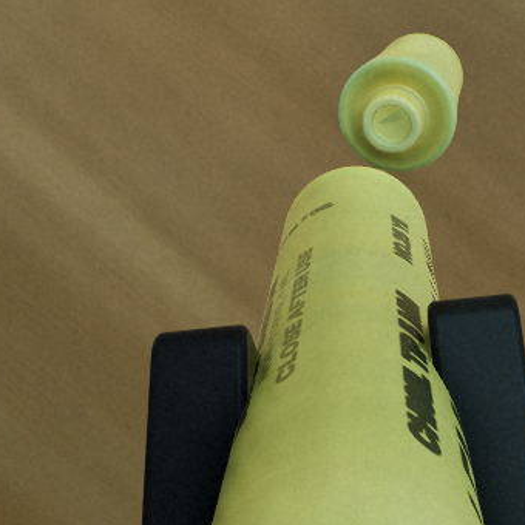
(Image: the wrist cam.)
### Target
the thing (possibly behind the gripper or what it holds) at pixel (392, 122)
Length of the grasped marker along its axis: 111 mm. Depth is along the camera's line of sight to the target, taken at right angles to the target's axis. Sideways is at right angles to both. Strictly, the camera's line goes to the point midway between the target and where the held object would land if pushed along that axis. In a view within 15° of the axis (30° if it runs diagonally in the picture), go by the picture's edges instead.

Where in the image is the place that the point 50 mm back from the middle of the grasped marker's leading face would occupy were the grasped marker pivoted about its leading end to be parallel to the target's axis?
(237, 460)
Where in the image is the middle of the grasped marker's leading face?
(355, 234)
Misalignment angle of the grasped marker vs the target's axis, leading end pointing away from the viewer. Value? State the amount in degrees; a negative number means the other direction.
13
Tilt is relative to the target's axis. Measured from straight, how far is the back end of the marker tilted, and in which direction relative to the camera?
13°, toward the camera
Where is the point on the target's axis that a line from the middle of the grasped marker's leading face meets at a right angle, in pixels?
(354, 187)
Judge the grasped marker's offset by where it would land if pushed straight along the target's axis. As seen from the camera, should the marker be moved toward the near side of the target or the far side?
near
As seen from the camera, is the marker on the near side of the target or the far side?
far
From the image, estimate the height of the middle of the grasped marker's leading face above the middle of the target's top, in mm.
28.4 mm
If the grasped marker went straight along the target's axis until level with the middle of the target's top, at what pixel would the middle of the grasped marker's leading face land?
(393, 162)
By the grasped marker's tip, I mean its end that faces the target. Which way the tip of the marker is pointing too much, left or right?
It points too much to the left.
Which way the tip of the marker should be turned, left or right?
It should be turned to the right.
